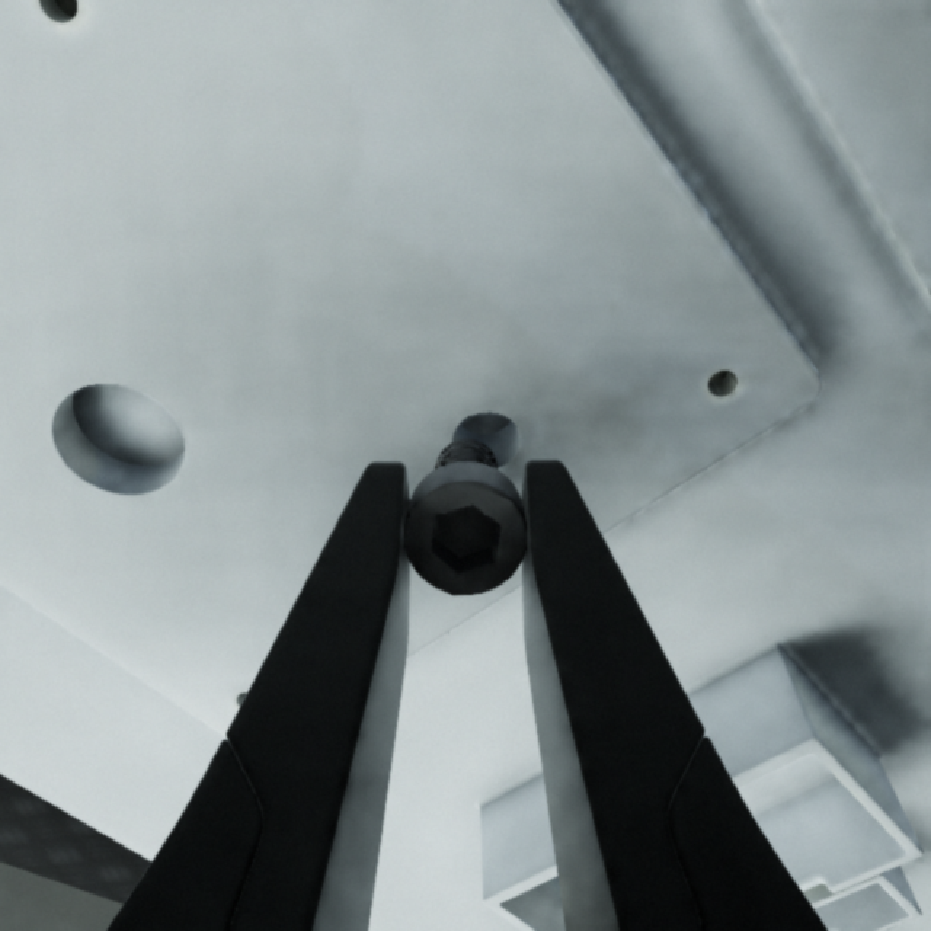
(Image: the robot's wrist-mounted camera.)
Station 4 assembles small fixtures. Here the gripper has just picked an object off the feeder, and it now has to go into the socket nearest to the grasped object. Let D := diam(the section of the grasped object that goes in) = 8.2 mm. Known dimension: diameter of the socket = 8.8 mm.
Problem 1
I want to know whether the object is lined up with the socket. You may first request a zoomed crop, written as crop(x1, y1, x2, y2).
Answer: crop(220, 380, 620, 780)
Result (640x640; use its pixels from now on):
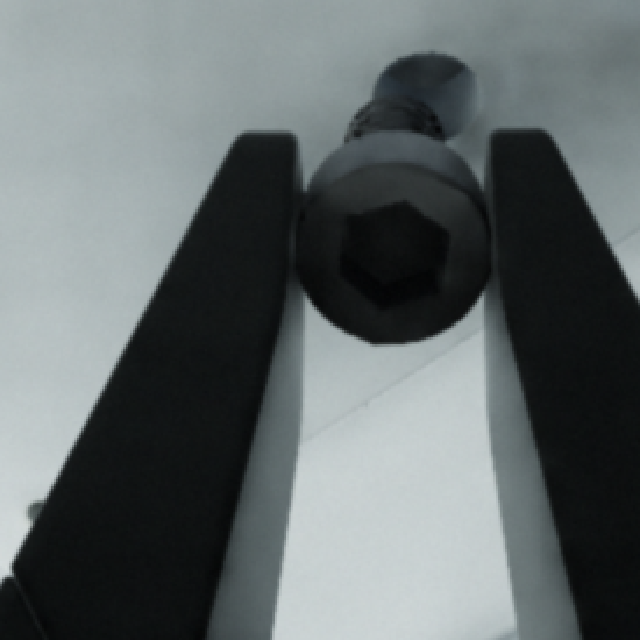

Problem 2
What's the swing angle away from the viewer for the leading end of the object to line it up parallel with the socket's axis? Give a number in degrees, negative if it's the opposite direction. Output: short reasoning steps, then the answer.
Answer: Leading end at (395, 141)
20 mm back along its center line: (394, 217)
If it were straight, that would be at (399, 293)
The difference has a component of 68.2 px toward the viewer
At about 11.2 px/mm, that's 68.2 / 11.2 = 6.1 mm
Its back end leans asin(6.1 / 20) = 18° that way, so its leading end points away from the viewer
Answer: -18

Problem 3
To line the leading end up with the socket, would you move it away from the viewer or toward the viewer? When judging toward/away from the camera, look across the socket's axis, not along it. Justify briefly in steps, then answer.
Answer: Leading end at (395, 141), socket at (427, 99)
Gap along the axis ≈ 2.9 mm
Pushed straight in, it lands at (394, 122)
Its miss has a component of 21.8 px away from the viewer
Scale that way ≈ 10.03 px/mm
Offset = 21.8 / 10.03 = 2.2 mm
Answer: toward

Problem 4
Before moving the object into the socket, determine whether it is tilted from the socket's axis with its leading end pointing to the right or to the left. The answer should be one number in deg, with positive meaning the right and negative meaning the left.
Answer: 0

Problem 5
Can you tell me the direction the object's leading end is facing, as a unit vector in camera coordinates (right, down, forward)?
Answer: [0.00, -0.26, 0.97]

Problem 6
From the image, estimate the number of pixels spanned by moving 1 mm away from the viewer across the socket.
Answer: 10.1

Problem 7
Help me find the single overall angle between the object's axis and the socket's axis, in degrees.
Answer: 18°
